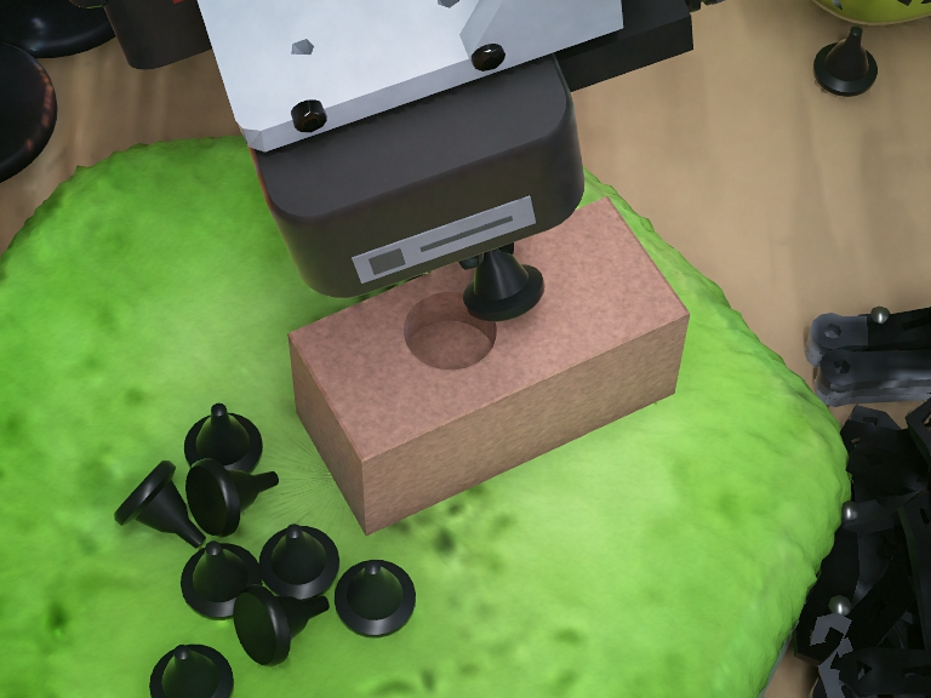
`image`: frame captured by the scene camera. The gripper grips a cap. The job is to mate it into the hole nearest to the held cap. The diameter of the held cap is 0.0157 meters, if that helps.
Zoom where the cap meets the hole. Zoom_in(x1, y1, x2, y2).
zoom_in(290, 160, 620, 490)
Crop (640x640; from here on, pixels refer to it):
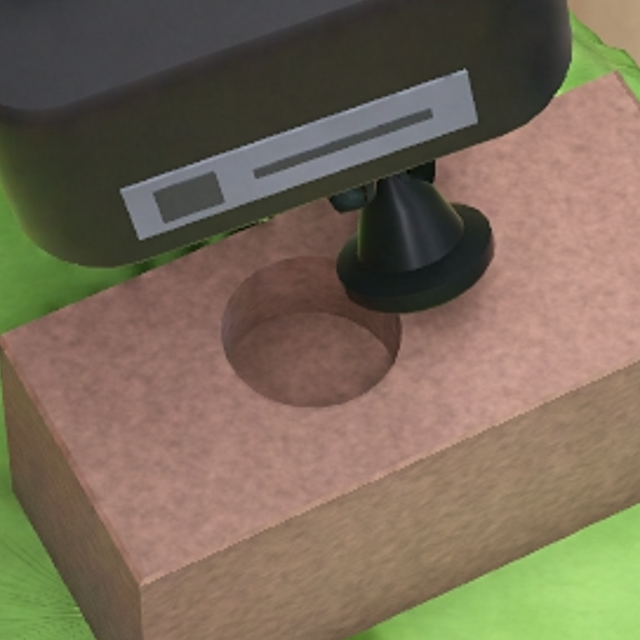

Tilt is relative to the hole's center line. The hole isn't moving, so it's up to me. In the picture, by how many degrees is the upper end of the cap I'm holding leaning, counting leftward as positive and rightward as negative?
17°

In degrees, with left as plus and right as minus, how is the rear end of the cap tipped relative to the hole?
+17°
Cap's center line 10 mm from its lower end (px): (393, 188)

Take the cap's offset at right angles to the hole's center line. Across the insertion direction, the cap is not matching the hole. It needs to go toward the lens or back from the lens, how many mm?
Toward the lens, 3.2 mm.
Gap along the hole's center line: 6.7 mm
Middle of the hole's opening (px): (311, 331)

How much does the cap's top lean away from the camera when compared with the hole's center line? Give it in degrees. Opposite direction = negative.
22

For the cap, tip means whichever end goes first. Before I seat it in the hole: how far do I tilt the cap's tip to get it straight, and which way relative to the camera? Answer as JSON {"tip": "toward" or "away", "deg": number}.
{"tip": "away", "deg": 22}
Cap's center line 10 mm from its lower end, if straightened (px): (423, 213)
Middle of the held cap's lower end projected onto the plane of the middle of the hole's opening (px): (418, 308)
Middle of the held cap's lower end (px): (420, 270)
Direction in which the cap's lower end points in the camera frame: [0.27, 0.79, 0.55]
